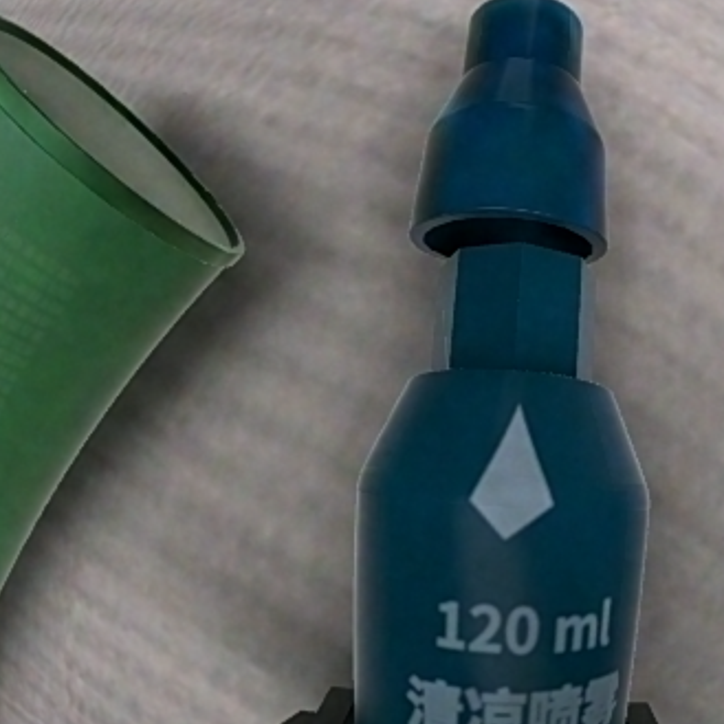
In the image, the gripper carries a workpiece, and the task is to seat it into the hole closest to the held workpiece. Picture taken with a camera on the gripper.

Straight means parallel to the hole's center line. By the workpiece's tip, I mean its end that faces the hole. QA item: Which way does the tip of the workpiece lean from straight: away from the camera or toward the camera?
The tip leans 6° away from the camera.
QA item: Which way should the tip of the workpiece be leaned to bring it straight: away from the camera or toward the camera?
The tip should be leaned 6° toward the camera.
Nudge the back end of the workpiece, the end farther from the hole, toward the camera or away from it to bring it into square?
Away from it
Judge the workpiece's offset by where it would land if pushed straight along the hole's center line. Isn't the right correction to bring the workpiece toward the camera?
Yes
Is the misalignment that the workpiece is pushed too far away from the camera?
Yes
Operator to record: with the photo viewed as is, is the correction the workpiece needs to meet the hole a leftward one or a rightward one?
Leftward
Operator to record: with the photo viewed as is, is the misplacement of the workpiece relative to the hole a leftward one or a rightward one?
Rightward
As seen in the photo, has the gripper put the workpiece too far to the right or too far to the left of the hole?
It has put it too far to the right.
